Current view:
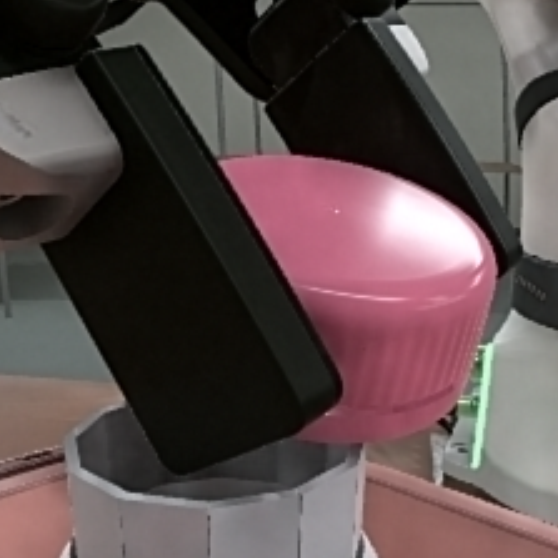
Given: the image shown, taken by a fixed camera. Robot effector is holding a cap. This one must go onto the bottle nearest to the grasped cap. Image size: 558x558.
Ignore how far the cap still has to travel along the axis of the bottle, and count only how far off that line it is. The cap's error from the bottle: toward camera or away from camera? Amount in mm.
Away from camera, 10.8 mm.
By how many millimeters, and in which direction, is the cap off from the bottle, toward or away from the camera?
10.8 mm away from the camera
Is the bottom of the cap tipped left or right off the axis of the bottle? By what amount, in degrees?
left, 8°
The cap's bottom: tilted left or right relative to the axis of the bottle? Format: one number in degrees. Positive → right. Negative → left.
-8
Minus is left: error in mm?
11.1 mm
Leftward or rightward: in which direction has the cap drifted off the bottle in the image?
Rightward
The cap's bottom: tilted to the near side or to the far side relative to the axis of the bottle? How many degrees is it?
far side, 17°
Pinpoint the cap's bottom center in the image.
[308, 333]
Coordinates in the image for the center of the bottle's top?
[214, 434]
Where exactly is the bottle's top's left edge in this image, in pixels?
[65, 434]
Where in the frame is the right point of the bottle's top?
[366, 433]
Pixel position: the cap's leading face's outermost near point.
[310, 441]
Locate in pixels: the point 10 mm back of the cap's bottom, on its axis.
[321, 260]
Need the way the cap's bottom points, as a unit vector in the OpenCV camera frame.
[-0.02, 0.80, 0.60]
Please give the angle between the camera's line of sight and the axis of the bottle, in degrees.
67°
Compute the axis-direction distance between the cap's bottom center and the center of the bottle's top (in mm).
8.6 mm
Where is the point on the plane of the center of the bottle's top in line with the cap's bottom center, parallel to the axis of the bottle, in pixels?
[307, 400]
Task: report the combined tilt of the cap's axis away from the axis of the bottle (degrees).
19°
